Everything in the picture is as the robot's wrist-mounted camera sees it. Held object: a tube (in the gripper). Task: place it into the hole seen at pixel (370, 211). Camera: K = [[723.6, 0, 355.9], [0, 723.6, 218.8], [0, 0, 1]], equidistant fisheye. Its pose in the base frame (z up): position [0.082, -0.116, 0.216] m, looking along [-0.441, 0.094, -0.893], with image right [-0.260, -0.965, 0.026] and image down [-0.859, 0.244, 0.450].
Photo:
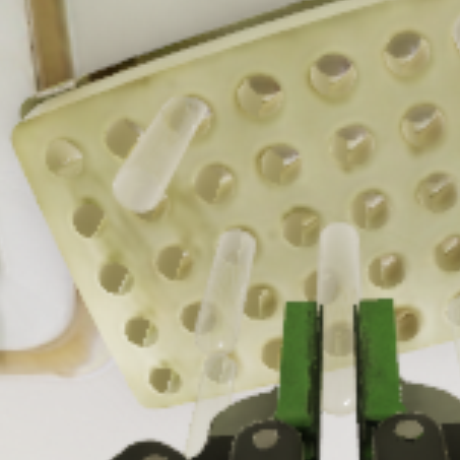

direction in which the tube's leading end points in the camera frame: [-0.02, -0.43, 0.90]
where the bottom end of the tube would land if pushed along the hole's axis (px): (339,221)

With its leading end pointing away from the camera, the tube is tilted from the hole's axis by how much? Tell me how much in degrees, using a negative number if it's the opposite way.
1

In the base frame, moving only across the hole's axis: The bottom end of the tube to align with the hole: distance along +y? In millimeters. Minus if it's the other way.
-10

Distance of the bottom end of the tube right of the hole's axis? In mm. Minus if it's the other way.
-9

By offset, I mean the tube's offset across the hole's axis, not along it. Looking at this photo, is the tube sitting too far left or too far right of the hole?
It's sitting too far left.

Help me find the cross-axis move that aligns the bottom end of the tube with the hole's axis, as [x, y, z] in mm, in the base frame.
[0.7, -9.8, 0.0]
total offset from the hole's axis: 10 mm
